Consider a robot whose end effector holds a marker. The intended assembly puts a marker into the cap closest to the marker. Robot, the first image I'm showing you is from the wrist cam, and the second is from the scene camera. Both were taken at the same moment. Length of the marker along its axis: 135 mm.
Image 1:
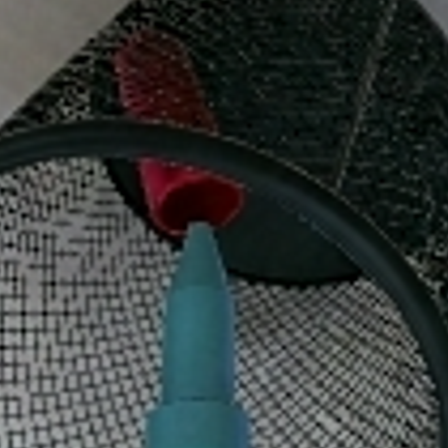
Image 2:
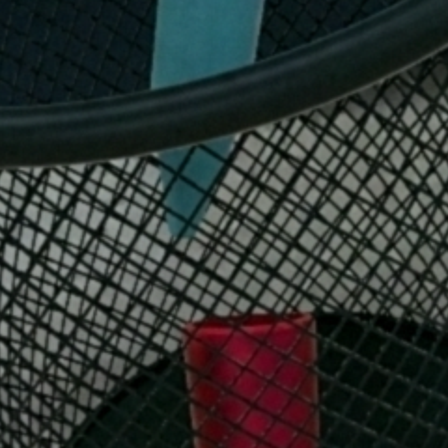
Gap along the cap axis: 11.1 mm
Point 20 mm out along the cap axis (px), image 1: (225, 293)
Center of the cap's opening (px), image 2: (247, 320)
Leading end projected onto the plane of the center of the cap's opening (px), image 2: (190, 330)
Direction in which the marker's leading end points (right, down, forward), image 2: [-0.13, 0.91, 0.38]
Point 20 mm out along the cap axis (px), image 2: (234, 153)
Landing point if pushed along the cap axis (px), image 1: (184, 177)

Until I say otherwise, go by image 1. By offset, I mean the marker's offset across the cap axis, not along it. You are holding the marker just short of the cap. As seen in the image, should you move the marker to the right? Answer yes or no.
Yes

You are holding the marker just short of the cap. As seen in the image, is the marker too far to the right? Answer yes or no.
No
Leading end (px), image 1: (199, 224)

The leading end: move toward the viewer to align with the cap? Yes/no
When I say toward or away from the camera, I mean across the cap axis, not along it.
No

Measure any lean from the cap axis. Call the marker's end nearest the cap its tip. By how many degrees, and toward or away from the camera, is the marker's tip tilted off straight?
4.7 degrees, toward the camera.
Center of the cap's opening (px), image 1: (198, 206)

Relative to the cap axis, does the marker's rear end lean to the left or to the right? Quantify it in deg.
14.9 deg left

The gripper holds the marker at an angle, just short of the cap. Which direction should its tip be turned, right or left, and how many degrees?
Left, 14.9 degrees
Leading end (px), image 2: (181, 236)

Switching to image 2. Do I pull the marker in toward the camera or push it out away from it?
Push it out away from the camera, 5.6 mm.

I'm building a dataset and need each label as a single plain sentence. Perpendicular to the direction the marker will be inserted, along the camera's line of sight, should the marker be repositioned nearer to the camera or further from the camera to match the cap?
It should be repositioned further from the camera.
